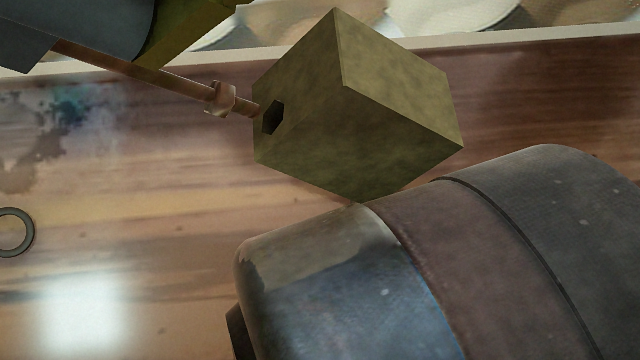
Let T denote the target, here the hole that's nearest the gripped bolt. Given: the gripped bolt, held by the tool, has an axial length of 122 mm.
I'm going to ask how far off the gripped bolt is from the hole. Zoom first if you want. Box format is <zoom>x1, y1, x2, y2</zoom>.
<zoom>120, 0, 340, 220</zoom>
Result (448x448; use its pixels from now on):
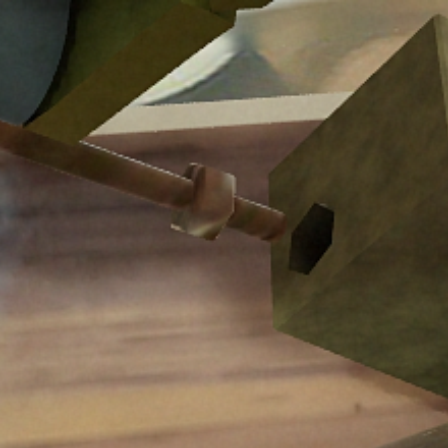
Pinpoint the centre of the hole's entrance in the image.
[311, 238]
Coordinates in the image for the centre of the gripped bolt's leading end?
[278, 228]
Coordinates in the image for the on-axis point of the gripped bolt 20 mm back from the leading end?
[152, 184]
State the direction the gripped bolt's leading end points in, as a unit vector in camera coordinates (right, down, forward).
[0.79, 0.23, 0.57]
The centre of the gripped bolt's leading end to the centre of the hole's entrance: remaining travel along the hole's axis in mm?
2.1 mm
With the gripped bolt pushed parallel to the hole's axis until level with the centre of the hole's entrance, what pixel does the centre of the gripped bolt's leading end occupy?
[290, 233]
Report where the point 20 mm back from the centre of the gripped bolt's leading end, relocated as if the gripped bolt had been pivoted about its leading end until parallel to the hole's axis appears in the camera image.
[156, 173]
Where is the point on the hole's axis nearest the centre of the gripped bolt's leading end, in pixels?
[298, 232]
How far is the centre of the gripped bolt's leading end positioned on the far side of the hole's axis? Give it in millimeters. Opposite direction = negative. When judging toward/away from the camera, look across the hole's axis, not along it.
6.1
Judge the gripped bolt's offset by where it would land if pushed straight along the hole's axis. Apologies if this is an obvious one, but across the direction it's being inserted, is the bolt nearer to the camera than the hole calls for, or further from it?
further
